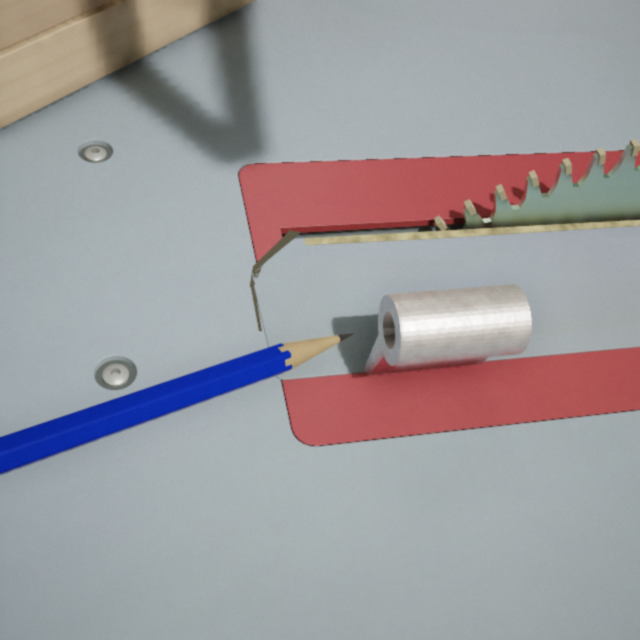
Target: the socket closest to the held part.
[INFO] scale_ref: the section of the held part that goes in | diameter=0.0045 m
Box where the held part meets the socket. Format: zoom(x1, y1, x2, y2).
zoom(230, 220, 450, 440)
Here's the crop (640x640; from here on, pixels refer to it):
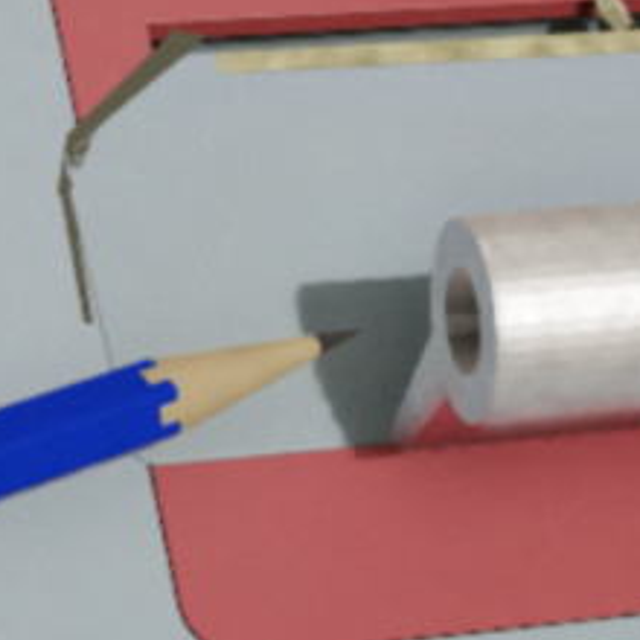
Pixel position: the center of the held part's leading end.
(357, 330)
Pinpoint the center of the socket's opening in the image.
(462, 321)
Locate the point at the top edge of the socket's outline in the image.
(457, 265)
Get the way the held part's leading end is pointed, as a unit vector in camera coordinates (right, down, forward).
[0.78, -0.25, 0.58]
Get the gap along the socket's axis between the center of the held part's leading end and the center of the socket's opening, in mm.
10.1
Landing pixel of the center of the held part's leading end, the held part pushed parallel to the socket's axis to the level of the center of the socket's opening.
(480, 319)
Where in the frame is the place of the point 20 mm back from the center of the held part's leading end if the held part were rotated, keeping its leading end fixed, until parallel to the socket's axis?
(106, 353)
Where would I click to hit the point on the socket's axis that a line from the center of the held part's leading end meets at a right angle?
(342, 332)
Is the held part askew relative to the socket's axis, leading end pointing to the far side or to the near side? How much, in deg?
22° to the far side
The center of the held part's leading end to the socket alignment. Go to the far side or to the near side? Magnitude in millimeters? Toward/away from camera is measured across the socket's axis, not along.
4.5 mm to the far side
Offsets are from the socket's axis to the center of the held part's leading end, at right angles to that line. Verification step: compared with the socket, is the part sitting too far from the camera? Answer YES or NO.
NO
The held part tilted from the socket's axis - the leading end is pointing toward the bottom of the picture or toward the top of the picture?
Up
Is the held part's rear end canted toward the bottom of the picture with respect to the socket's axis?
Yes
